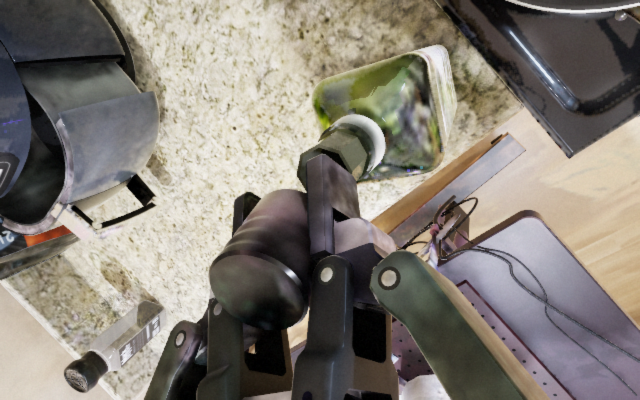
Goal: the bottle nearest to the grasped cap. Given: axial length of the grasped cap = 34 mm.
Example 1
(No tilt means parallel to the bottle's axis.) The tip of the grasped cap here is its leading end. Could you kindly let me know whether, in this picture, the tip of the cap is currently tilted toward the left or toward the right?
The tip is tilted toward the left.

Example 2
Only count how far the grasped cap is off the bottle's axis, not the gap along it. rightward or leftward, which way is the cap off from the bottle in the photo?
rightward

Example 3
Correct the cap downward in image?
No

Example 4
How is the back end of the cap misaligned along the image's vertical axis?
Tilted down

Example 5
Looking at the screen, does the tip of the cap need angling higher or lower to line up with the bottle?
Lower
